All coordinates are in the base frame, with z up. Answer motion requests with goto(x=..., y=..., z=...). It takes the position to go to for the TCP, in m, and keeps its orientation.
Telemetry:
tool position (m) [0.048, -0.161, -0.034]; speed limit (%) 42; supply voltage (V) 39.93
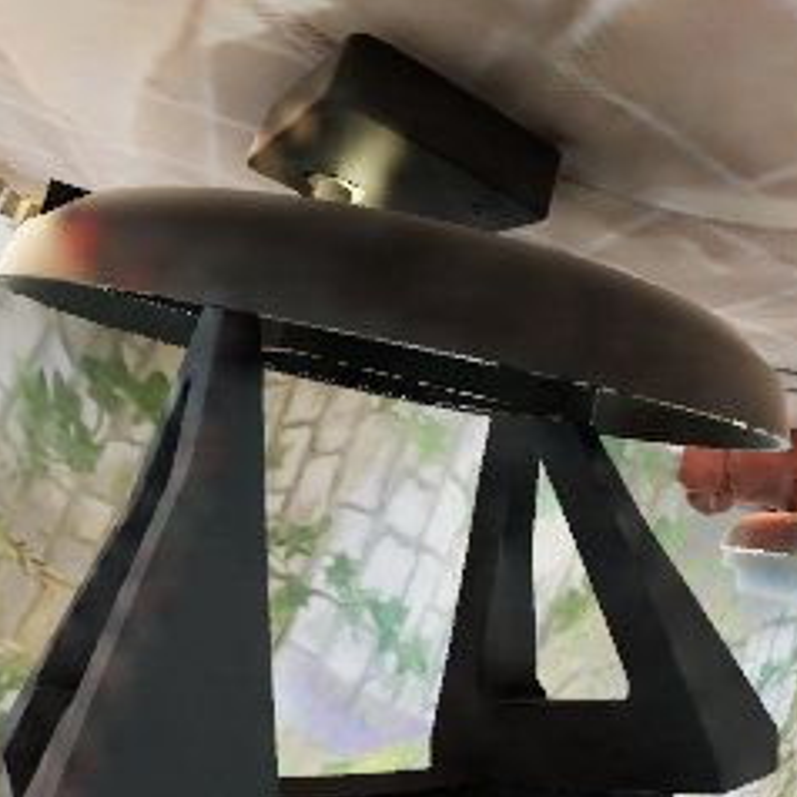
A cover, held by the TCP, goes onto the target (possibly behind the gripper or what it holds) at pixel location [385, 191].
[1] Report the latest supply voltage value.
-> 39.93 V
